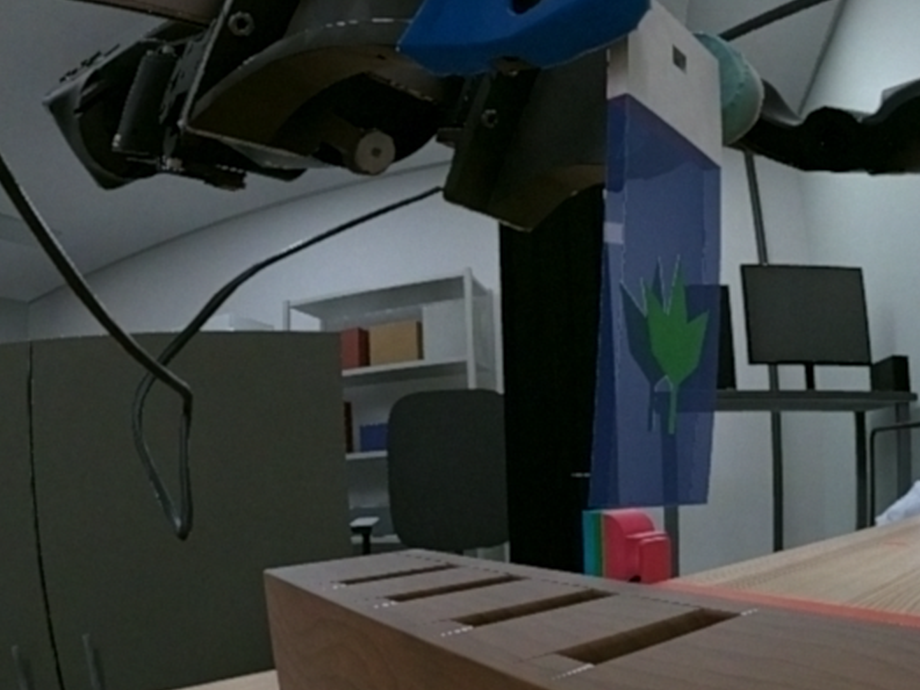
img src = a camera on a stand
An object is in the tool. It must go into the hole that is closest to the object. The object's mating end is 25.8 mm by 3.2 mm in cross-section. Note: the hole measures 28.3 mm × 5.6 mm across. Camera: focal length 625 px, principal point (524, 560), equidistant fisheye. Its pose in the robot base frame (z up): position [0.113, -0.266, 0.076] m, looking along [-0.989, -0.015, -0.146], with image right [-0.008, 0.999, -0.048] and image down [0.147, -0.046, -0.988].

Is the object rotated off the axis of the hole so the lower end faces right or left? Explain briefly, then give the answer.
Lower end at (655, 505)
50 mm back along its center line: (670, 158)
If it were straight, that would be at (631, 161)
The difference has a component of 39.2 px right
At about 7.01 px/mm, that's 39.2 / 7.01 = 5.6 mm
Its upper end leans asin(5.6 / 50) = 6° that way, so its lower end points left
Answer: Left

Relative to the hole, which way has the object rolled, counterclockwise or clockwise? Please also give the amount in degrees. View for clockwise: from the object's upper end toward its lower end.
Counterclockwise, 9°

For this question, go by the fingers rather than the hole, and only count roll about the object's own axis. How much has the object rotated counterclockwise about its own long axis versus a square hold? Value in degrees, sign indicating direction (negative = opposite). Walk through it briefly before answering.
Across its lower end, its midline runs from (645, 504) to (665, 507)
Square in the fingers, that would run from (645, 504) to (665, 507)
So it's rolled about 0°
Answer: 0

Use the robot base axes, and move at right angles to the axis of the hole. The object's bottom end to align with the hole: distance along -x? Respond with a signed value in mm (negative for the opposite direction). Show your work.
Move right ≈ 0.1 mm, along [0.20, 0.98, 0.00]
Move farther from the camera ≈ -6.5 mm, along [-0.98, 0.20, 0.00]
x: 0.1 × 0.2 + -6.5 × -0.98 = 6.4 mm
Answer: -6.4

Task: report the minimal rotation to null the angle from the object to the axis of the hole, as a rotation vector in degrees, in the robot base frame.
[6, -2, 0]

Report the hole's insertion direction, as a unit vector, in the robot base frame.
[0.00, 0.00, -1.00]

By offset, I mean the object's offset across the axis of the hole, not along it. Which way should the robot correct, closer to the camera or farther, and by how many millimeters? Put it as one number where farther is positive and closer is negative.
-6.5 mm

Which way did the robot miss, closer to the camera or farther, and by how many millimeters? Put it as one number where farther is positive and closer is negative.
+6.5 mm
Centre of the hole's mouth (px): (657, 632)
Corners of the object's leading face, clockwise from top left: (587, 507), (690, 502), (708, 504), (608, 510)
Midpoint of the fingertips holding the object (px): (739, 51)
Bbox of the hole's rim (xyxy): [556, 608, 740, 663]
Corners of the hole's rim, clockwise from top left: (556, 652), (704, 608), (740, 614), (594, 663)
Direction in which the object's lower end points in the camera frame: [-0.06, 0.98, 0.19]
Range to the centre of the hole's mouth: 8.1 cm
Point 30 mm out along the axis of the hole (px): (651, 395)

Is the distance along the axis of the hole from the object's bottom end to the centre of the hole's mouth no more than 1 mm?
No
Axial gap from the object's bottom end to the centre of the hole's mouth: 15.8 mm
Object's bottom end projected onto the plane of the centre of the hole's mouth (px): (656, 619)
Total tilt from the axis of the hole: 7°
